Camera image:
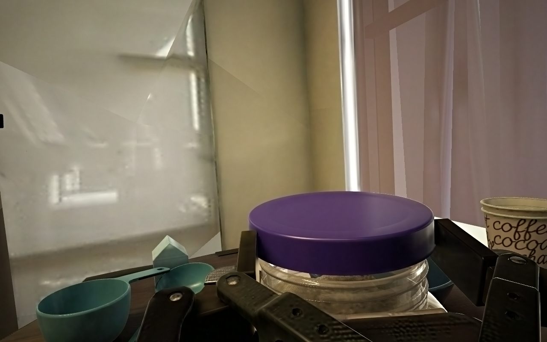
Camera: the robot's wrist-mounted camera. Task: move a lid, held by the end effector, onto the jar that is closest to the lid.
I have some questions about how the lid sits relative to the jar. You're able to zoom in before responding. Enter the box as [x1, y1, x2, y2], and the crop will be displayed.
[130, 32, 440, 342]
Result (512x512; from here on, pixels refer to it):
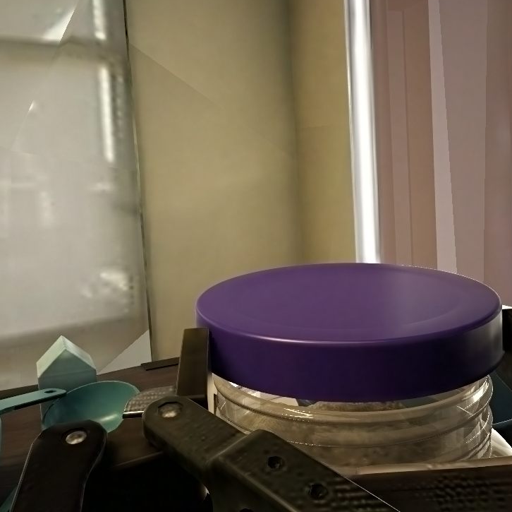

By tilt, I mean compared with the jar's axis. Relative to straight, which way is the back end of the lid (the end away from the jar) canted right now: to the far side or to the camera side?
Camera side

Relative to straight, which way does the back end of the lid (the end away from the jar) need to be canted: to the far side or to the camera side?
Far side
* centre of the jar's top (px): (346, 358)
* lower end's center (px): (341, 335)
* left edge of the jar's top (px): (217, 357)
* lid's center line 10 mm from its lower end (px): (340, 305)
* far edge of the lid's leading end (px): (340, 296)
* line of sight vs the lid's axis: 70.8 degrees
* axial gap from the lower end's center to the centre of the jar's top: 8 mm
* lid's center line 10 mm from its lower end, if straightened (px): (340, 305)
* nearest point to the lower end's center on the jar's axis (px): (345, 334)
